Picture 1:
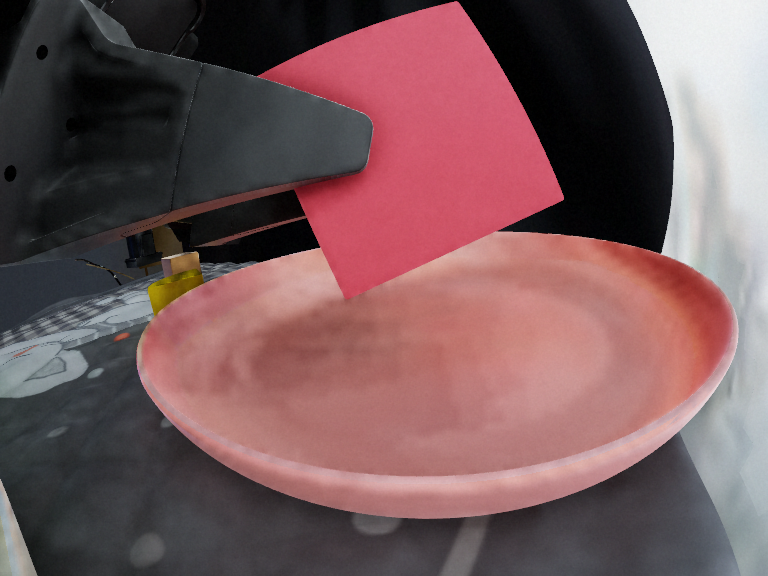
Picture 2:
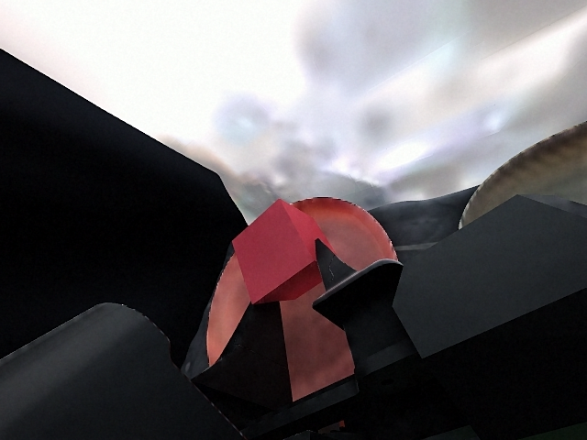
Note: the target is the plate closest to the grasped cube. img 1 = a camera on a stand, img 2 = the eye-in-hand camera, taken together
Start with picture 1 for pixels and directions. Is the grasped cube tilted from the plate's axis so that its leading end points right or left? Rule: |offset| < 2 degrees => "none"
right

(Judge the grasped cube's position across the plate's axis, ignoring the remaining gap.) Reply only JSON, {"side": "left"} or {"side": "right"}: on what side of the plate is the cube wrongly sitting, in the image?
{"side": "right"}

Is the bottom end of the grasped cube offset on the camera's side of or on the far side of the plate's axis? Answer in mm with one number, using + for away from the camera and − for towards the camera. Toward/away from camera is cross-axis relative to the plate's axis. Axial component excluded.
-32.6

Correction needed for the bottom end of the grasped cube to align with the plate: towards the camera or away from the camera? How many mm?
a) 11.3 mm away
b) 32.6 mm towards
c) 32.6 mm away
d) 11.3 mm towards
c

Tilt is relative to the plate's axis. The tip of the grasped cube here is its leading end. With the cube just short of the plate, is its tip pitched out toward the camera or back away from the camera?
Out toward the camera

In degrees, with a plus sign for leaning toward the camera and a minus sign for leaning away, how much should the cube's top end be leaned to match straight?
+3.7°
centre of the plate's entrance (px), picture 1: [433, 266]
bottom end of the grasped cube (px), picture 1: [441, 244]
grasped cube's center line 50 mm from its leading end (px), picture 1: [361, 82]
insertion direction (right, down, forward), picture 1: [0.10, 0.96, 0.26]
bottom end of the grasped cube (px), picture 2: [304, 257]
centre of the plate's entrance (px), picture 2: [282, 279]
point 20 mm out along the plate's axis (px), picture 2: [269, 270]
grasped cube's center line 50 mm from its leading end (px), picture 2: [267, 249]
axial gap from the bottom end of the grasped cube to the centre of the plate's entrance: 12.7 mm
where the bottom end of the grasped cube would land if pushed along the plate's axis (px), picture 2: [312, 263]
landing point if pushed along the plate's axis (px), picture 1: [444, 291]
